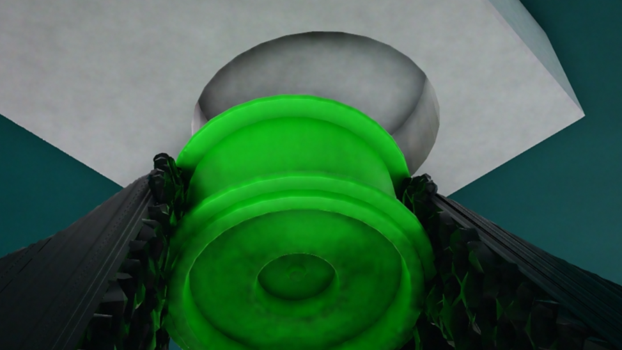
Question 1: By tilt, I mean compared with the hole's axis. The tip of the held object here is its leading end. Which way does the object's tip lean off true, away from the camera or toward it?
Away
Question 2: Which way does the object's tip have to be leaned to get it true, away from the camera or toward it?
Toward
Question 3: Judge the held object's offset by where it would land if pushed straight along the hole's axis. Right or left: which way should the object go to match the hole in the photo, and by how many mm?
Right, 4.8 mm
